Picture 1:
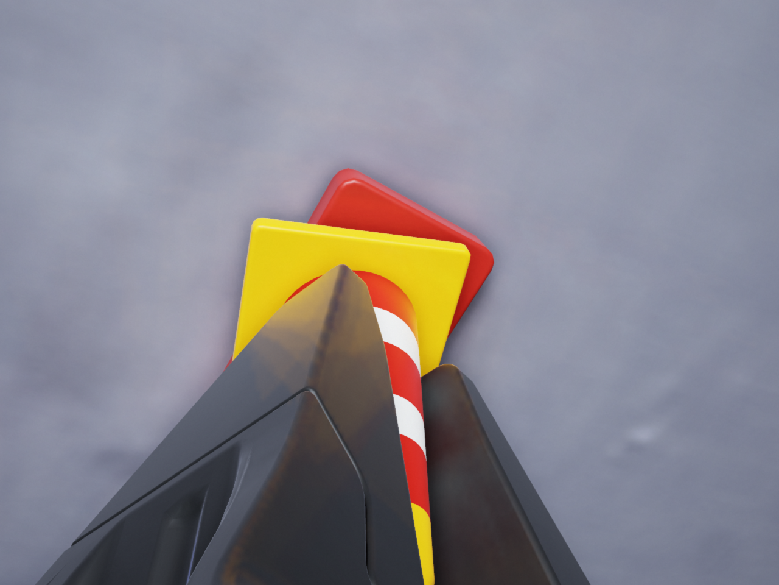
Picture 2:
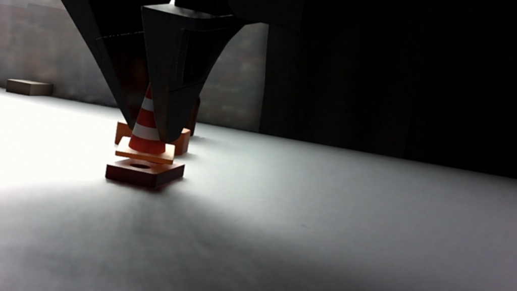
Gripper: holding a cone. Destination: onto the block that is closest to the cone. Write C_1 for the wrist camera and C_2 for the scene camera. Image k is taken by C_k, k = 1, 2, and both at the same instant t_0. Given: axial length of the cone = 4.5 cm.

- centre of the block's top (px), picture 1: (348, 344)
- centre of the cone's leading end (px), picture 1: (344, 323)
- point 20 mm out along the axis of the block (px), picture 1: (369, 417)
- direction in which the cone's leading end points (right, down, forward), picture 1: [-0.17, -0.49, 0.85]
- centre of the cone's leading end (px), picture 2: (146, 152)
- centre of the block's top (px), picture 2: (148, 163)
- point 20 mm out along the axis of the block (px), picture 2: (154, 124)
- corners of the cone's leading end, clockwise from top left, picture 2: (122, 140), (174, 149), (172, 165), (114, 155)
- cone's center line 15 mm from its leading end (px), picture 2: (151, 124)
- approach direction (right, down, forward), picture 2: [-0.17, 0.98, 0.11]
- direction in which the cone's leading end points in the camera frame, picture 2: [-0.21, 0.95, 0.24]
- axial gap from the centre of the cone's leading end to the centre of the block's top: 5 mm
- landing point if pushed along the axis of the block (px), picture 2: (144, 161)
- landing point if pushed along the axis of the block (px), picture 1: (340, 310)
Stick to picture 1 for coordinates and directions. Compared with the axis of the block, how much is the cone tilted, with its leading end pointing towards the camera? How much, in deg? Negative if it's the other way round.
+7
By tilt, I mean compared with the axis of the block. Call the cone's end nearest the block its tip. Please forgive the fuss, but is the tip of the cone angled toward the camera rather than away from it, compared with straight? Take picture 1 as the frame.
Yes
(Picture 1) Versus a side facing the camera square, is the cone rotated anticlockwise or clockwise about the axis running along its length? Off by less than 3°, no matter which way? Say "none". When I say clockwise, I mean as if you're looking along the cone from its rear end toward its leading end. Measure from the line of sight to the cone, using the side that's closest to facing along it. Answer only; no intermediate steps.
clockwise
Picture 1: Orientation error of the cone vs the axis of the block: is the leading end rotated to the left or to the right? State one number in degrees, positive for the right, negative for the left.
+2
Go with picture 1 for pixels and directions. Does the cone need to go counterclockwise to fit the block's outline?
No
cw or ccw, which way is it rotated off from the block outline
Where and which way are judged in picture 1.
ccw
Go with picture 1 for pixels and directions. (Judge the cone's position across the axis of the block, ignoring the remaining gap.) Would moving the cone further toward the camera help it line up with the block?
No
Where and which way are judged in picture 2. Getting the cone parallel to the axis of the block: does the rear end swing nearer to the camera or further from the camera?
further
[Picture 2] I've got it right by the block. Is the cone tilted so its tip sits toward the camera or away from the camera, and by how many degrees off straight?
Tip away from the camera, 8°
